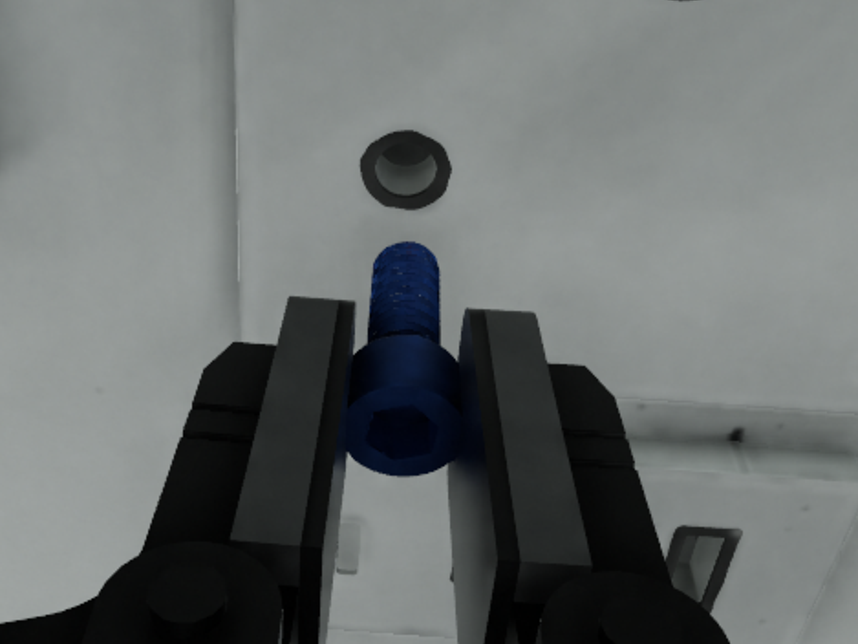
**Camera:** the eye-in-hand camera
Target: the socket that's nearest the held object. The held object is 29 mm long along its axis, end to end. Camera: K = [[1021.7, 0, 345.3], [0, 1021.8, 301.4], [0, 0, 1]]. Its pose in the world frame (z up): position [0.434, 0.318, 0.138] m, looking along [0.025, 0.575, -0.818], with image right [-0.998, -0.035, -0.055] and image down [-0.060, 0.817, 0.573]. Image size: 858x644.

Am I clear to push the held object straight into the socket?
Yes. It's lined up and straight, so push it straight in.
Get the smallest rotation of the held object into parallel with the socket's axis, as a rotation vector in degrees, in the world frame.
[2, 0, 0]
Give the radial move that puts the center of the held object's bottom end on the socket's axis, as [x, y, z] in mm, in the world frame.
[0.2, 0.2, 0.0]
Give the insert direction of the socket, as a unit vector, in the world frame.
[0.00, 0.00, -1.00]
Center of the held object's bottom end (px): (406, 269)
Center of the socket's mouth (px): (405, 171)
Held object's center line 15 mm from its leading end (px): (404, 347)
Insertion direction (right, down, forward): [0.05, -0.57, 0.82]
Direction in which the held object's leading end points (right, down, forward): [0.06, -0.60, 0.80]
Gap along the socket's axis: 26 mm
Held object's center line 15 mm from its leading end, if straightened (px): (405, 344)
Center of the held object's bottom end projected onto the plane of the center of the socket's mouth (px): (407, 169)
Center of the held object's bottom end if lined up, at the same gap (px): (404, 270)
